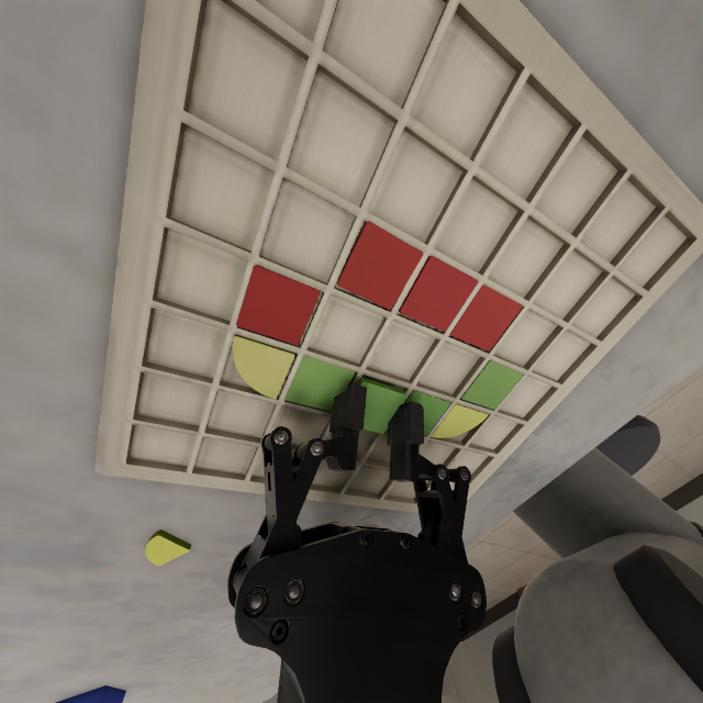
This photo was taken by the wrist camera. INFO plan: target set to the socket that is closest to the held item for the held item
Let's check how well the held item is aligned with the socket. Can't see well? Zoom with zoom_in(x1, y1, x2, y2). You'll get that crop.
zoom_in(310, 340, 450, 480)
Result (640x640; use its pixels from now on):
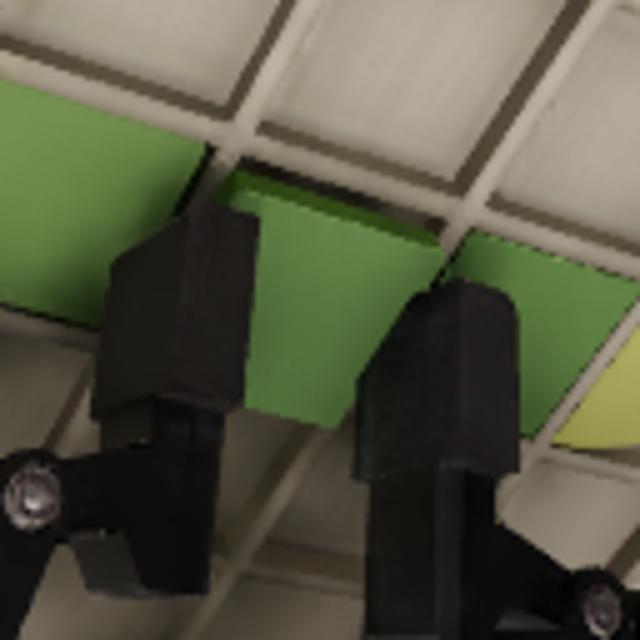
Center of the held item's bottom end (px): (281, 294)
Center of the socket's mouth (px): (293, 282)
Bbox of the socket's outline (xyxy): [135, 153, 451, 393]
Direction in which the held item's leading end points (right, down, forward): [-0.17, -0.47, 0.87]
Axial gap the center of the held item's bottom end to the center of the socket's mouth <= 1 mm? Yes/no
No
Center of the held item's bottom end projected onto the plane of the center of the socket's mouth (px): (274, 273)
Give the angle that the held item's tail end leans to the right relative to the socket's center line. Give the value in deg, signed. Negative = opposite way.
0.7
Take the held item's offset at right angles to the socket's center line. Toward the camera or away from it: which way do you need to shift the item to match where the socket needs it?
Away
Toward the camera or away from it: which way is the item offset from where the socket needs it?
Toward
